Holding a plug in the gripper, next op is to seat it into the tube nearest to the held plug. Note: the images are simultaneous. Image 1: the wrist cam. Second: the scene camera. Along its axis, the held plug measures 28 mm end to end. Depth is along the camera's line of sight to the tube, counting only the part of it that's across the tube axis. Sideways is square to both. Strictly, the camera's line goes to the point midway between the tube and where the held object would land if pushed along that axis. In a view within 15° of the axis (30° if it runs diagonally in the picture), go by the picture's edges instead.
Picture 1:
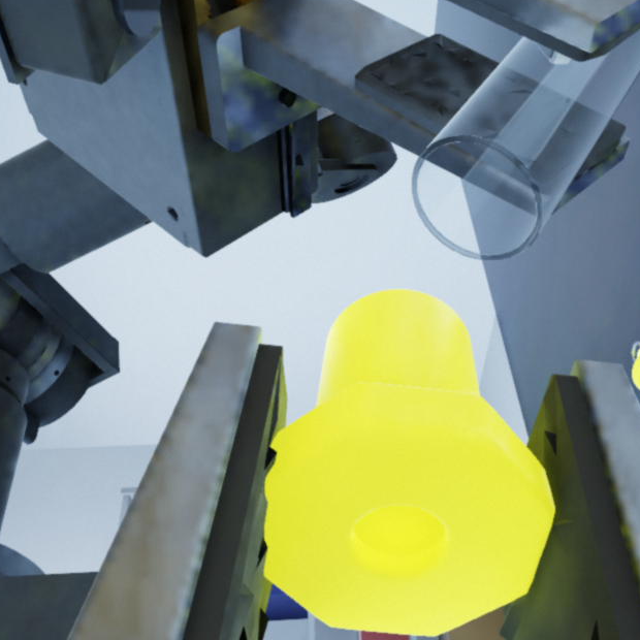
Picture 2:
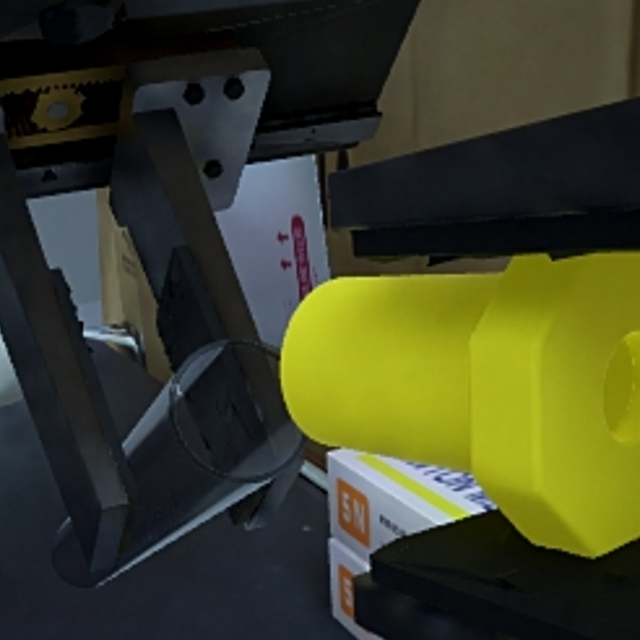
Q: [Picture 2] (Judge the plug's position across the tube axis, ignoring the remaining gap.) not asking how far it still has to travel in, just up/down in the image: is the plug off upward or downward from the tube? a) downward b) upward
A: a
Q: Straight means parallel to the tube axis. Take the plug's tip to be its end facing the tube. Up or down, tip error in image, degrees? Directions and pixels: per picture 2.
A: Up 19.2°
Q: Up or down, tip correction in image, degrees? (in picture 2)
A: Down 19.2°
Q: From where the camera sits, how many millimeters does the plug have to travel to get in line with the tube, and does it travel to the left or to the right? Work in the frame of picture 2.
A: 1.0 mm, to the left
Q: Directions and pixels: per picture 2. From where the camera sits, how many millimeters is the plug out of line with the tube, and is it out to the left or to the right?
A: 1.0 mm, to the right
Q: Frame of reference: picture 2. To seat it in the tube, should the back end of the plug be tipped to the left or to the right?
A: left
